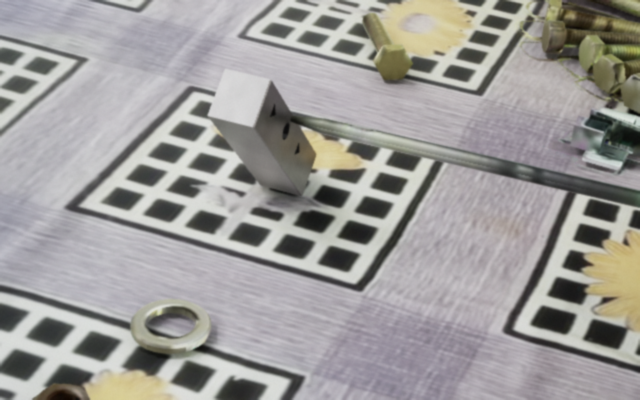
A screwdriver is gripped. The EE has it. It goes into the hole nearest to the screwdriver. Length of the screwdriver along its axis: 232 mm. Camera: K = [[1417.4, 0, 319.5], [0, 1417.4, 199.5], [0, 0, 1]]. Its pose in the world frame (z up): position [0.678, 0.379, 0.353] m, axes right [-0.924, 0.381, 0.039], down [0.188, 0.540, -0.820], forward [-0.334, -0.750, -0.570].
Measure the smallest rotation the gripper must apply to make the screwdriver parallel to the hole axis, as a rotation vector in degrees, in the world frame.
[-3, -3, 5]
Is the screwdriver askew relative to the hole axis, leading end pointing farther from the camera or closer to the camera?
farther
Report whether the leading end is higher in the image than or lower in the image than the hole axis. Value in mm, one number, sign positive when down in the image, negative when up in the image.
-5.4
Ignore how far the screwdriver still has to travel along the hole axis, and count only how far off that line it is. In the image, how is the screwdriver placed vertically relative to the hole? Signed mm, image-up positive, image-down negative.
+5.4 mm
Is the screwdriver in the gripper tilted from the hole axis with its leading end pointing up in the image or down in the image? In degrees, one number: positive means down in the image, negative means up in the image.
0
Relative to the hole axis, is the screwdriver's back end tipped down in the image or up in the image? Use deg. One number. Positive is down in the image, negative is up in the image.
0
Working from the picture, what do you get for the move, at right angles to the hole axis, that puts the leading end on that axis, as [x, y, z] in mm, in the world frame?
[2.8, 2.9, -3.8]
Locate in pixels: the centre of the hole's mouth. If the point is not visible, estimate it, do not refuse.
[286, 131]
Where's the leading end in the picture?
[291, 118]
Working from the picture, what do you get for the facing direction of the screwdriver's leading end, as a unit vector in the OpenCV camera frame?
[-0.89, -0.23, 0.40]
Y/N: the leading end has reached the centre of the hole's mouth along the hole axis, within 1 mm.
yes
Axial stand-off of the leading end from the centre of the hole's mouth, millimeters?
0.7 mm
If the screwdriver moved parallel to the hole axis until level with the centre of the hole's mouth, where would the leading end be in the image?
[290, 118]
